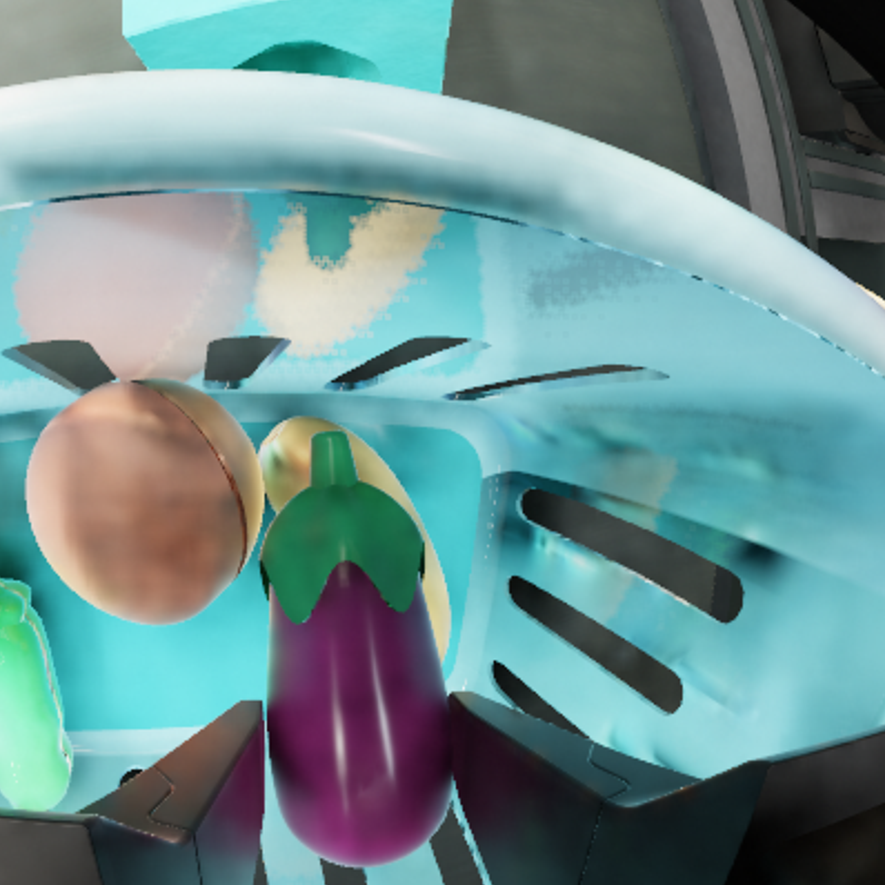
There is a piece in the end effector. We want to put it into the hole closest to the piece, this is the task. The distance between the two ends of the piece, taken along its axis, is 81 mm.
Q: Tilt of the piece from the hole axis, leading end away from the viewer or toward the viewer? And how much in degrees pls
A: 1 degree toward
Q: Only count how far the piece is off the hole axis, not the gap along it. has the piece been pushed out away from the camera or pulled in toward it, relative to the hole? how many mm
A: pushed out away from the camera, 1.6 mm
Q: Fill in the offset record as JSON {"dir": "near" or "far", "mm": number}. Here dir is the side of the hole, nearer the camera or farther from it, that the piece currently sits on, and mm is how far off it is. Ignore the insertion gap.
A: {"dir": "far", "mm": 1.6}
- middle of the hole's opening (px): [297, 90]
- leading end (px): [328, 431]
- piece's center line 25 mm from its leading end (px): [344, 580]
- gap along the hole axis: 64.4 mm
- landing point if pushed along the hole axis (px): [284, 96]
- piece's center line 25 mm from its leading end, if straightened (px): [344, 580]
